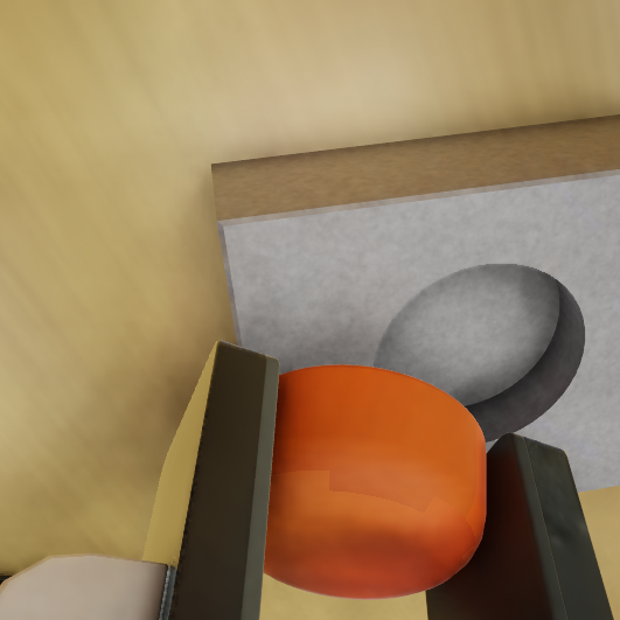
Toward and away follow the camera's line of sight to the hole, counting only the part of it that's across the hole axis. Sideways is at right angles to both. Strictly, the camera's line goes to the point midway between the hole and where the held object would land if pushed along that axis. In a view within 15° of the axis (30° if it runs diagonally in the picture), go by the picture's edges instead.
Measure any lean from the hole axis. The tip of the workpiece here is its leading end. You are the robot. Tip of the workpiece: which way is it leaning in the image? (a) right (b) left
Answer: a

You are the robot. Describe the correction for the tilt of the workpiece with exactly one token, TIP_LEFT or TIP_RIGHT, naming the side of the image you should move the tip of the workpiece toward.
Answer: TIP_LEFT

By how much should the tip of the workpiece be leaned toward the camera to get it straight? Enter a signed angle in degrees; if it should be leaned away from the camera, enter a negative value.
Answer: -10.4°

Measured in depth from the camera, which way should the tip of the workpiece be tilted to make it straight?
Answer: Away from the camera

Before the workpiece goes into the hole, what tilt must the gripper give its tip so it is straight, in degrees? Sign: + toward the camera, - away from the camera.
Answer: -10.4°

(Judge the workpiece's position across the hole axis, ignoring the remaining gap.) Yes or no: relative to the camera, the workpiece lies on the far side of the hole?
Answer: No

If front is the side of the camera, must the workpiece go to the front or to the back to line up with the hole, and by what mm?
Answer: To the back, 12 mm.

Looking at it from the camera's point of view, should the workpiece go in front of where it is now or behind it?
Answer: behind

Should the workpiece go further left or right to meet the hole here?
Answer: right

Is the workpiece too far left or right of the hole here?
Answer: left

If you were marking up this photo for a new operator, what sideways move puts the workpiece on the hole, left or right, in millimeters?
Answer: Right, 18 mm
